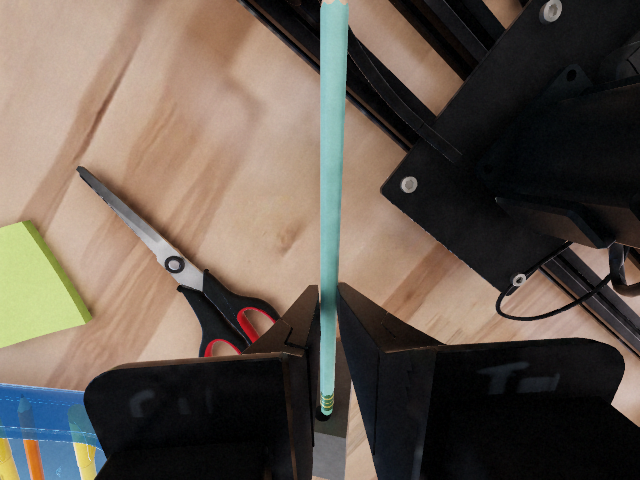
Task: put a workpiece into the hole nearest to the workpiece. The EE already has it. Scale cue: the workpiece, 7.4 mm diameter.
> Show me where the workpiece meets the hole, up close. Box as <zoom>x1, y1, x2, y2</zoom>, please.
<zoom>280, 370, 380, 470</zoom>
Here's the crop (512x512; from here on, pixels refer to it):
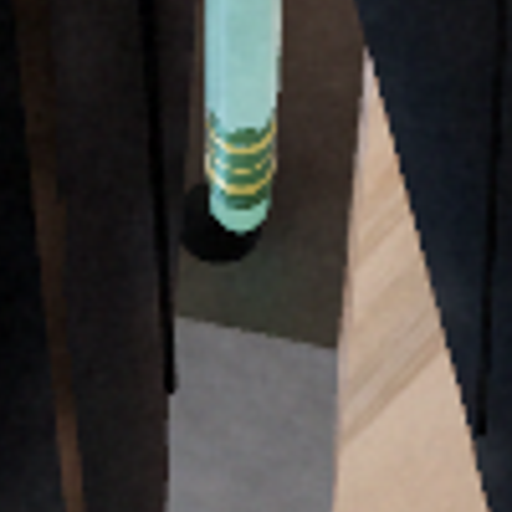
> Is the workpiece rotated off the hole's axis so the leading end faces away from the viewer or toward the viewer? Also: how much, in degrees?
9° away
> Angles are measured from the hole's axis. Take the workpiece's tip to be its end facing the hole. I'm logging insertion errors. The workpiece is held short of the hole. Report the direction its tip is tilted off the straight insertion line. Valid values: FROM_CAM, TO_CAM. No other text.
FROM_CAM
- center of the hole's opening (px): (219, 220)
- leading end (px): (239, 205)
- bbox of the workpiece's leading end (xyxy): [211, 176, 268, 236]
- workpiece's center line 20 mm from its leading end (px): (242, 92)
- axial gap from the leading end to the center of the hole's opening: 2.8 mm
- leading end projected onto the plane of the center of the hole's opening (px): (239, 224)
